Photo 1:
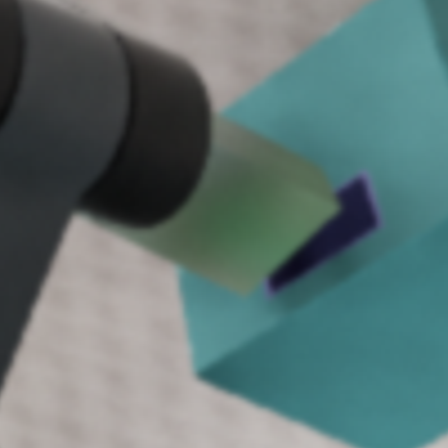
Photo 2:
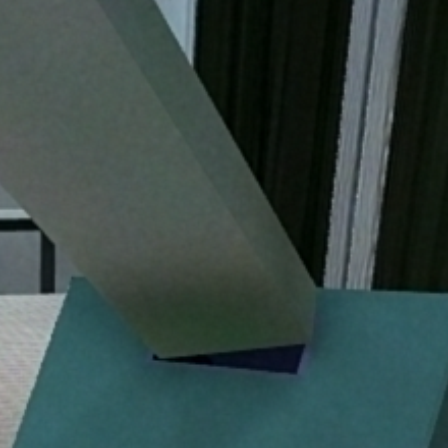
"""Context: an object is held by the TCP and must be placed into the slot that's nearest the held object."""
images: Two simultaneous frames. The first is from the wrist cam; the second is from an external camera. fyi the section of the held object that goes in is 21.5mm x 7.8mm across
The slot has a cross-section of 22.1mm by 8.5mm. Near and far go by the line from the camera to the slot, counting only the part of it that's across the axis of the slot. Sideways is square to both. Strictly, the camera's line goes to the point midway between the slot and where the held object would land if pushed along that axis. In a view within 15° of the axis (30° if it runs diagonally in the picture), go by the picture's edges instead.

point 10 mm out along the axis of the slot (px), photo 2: (204,305)
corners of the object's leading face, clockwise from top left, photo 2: (166,309), (317,289), (312,343), (159,358)
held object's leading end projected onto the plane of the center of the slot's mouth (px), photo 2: (246,340)
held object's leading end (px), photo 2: (235,325)
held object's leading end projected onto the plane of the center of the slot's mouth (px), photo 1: (305,243)
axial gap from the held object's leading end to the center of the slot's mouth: 4.5 mm

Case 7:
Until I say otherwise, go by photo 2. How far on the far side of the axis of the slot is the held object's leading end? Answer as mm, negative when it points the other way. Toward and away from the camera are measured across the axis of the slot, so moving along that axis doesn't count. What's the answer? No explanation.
-1.7
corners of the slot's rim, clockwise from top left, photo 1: (259,242), (363,174), (378,226), (271,294)
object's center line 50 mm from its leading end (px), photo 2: (62,88)
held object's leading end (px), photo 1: (284,232)
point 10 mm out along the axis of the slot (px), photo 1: (268,211)
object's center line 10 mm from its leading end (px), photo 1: (234,208)
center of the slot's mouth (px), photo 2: (229,339)

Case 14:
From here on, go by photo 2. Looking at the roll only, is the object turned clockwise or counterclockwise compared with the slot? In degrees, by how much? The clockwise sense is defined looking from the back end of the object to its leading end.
counterclockwise, 11°

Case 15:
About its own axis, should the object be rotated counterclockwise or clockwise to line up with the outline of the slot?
clockwise
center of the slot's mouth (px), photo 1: (316,234)

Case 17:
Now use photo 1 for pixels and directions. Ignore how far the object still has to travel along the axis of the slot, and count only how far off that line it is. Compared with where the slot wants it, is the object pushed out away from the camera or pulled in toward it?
Pushed out

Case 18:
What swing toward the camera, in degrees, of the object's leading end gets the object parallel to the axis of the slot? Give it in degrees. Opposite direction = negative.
0
